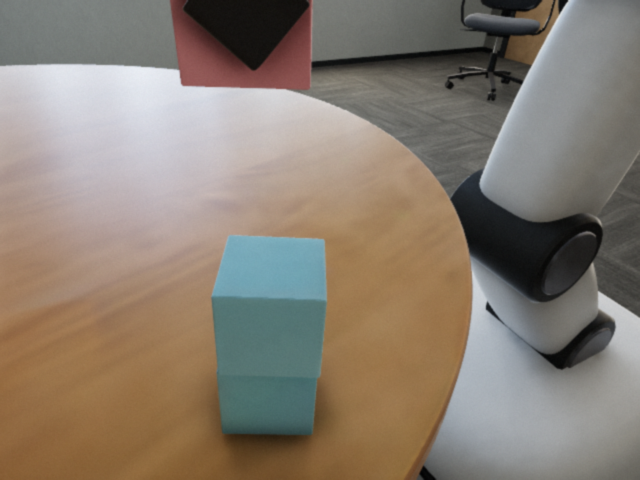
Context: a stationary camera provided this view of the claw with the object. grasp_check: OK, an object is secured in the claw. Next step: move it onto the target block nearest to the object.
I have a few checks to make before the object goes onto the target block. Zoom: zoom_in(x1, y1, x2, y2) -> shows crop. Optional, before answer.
zoom_in(80, 30, 420, 370)
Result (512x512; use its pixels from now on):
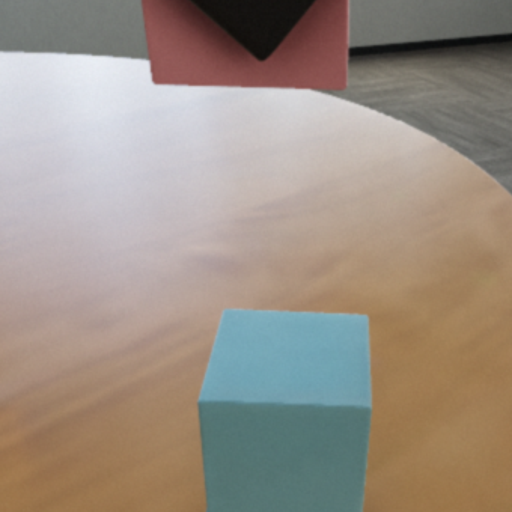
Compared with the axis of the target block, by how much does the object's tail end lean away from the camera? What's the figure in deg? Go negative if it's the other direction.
0.0
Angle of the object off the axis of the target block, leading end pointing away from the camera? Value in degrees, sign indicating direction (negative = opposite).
0.0
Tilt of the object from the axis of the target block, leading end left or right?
right
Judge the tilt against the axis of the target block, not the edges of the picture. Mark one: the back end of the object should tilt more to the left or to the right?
right
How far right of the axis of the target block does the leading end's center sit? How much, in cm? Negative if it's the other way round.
-0.49
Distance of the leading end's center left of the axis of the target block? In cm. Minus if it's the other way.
0.49
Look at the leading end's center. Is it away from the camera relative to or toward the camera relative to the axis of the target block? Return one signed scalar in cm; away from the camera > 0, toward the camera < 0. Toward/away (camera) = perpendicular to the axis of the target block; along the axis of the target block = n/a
1.76
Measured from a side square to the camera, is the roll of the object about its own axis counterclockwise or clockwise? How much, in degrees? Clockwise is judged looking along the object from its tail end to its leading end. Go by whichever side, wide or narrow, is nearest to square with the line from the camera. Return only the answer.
clockwise, 7.1°
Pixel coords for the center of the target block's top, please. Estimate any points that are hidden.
(291, 353)
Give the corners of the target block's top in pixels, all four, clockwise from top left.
(222, 307), (369, 312), (373, 409), (195, 402)
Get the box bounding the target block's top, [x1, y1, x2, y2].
[195, 307, 373, 409]
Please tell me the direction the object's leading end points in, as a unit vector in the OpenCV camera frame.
[-0.03, 0.83, 0.55]
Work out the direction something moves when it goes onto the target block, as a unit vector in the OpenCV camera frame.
[-0.06, 0.83, 0.55]
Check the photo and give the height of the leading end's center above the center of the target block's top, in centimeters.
4.88 cm
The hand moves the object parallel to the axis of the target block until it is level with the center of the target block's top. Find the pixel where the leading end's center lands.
(265, 303)
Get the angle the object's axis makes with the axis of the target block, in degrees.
1.5°
